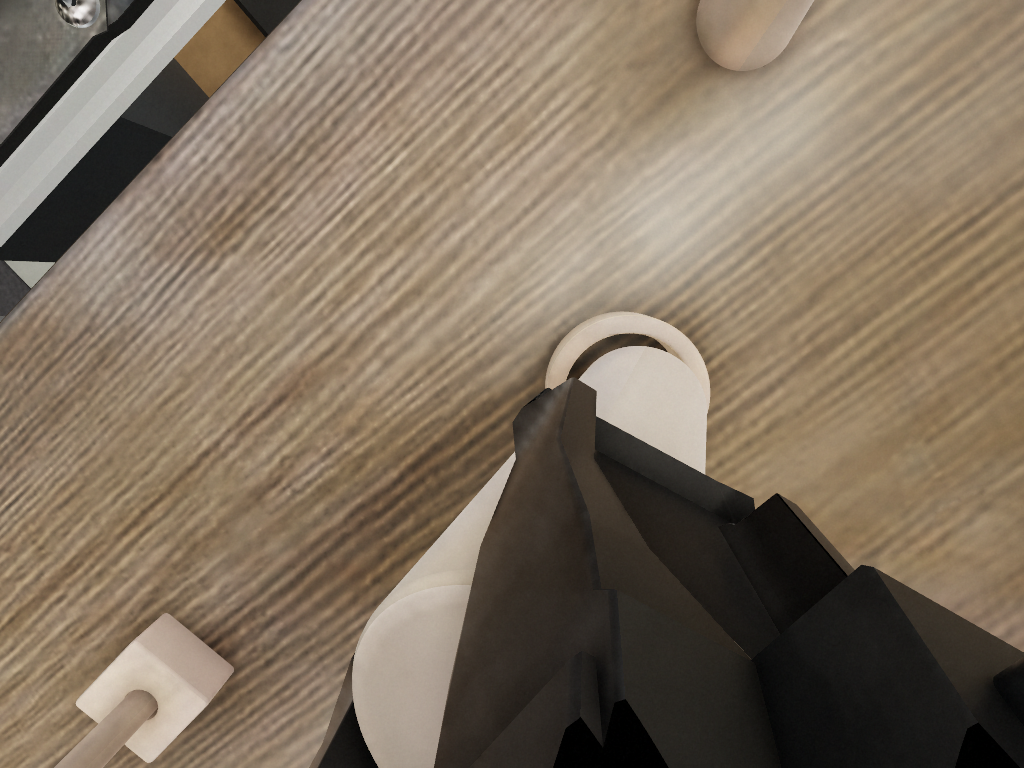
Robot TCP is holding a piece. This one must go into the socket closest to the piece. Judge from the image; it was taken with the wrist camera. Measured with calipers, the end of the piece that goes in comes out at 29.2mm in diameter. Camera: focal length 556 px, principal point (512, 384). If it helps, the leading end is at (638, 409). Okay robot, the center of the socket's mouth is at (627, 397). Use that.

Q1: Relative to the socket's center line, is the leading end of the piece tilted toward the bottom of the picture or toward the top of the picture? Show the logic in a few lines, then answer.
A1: Leading end at (638, 409)
10 mm back along its center line: (632, 423)
If it were straight, that would be at (646, 419)
The difference has a component of 3.9 px toward the bottom of the picture
At about 4.65 px/mm, that's 3.9 / 4.65 = 0.8 mm
Its rear end leans asin(0.8 / 10) = 5° that way, so its leading end points toward the top of the picture
Answer: up
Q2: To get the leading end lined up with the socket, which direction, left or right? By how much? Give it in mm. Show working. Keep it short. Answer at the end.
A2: Leading end at (638, 409), socket at (627, 397)
Gap along the axis ≈ 12.6 mm
Pushed straight in, it lands at (629, 397)
Its miss has a component of 2.1 px right
Scale that way ≈ 4.06 px/mm
Offset = 2.1 / 4.06 = 0.5 mm
Answer: left, 0.5 mm
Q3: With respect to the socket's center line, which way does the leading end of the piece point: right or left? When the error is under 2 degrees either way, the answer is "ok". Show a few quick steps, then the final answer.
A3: Leading end at (638, 409)
10 mm back along its center line: (632, 423)
If it were straight, that would be at (646, 419)
The difference has a component of 13.7 px left
At about 4.83 px/mm, that's 13.7 / 4.83 = 2.8 mm
Its rear end leans asin(2.8 / 10) = 16° that way, so its leading end points right
Answer: right
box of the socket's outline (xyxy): [563, 333, 692, 458]
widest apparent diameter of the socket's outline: 130 px
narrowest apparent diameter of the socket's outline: 123 px
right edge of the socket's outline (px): (692, 397)
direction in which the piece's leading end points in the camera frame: [0.33, -0.25, 0.91]
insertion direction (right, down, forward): [0.05, -0.18, 0.98]
